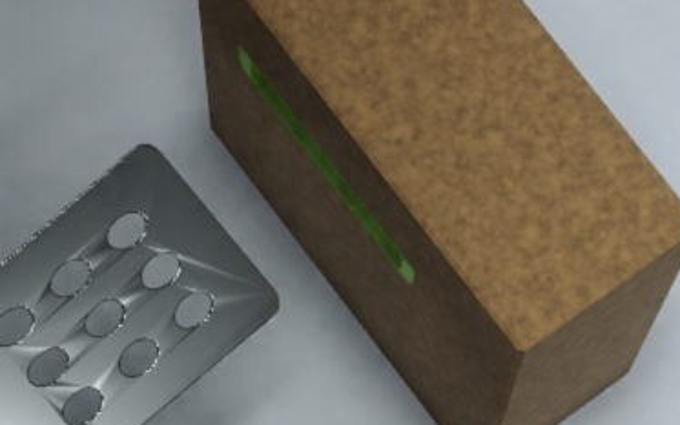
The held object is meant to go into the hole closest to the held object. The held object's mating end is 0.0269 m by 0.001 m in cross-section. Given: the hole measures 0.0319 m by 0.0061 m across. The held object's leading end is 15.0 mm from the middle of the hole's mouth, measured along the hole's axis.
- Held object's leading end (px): [218, 221]
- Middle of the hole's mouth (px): [325, 165]
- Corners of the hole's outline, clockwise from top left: [249, 58], [402, 257], [400, 271], [250, 76]
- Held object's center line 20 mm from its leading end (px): [95, 325]
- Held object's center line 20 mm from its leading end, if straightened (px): [81, 312]
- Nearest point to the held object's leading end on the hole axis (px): [225, 231]
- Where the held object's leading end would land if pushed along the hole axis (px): [317, 155]

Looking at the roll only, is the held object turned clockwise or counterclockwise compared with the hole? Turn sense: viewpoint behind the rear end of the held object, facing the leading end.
Clockwise

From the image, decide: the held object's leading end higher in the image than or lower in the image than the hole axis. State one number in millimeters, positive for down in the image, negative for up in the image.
-2

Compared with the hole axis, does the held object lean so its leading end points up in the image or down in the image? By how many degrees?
6° up

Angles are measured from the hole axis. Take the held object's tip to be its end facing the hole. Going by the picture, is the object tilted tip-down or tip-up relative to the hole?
tip-up

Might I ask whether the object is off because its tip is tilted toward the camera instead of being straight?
No
